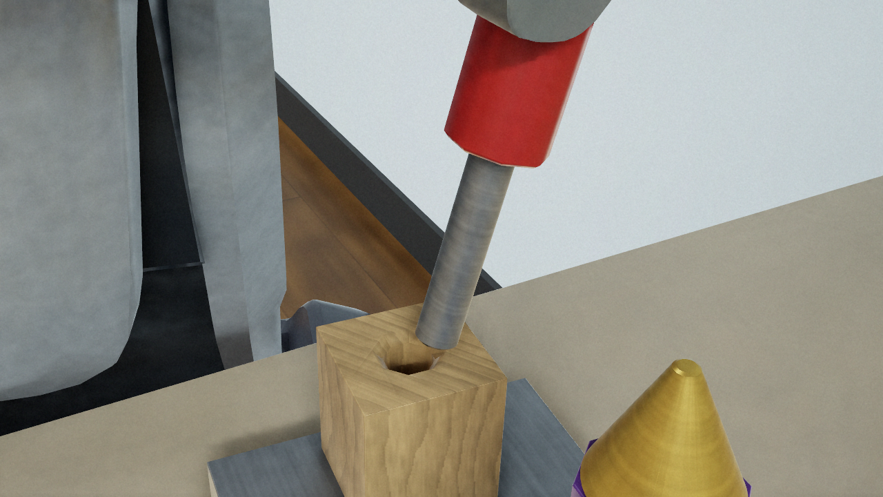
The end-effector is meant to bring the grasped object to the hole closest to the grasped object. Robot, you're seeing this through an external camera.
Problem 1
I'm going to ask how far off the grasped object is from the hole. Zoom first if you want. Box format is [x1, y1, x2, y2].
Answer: [250, 197, 550, 497]
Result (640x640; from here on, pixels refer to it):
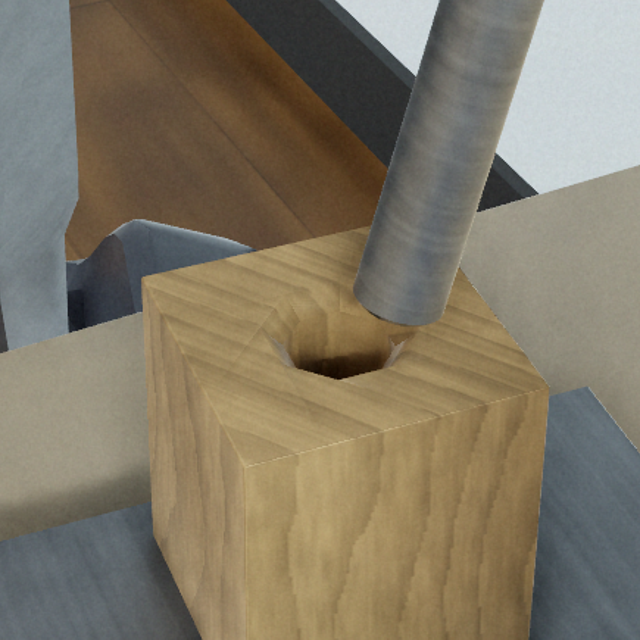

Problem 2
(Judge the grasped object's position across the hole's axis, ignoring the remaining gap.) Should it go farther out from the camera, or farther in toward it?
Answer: Farther out from the camera, 6.9 mm.

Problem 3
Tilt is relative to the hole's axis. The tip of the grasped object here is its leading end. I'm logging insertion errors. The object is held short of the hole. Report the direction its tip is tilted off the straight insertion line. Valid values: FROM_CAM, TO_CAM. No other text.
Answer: TO_CAM

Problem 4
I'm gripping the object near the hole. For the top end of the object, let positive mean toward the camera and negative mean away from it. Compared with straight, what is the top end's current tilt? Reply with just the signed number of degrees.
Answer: -8

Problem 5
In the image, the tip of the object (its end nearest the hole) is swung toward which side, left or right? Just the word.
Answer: left
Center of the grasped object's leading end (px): [396, 304]
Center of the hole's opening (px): [339, 329]
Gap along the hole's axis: 8.3 mm
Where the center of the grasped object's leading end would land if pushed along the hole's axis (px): [394, 376]
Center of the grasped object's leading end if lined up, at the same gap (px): [340, 258]
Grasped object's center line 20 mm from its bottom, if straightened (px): [402, 116]
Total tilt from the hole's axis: 16 deg
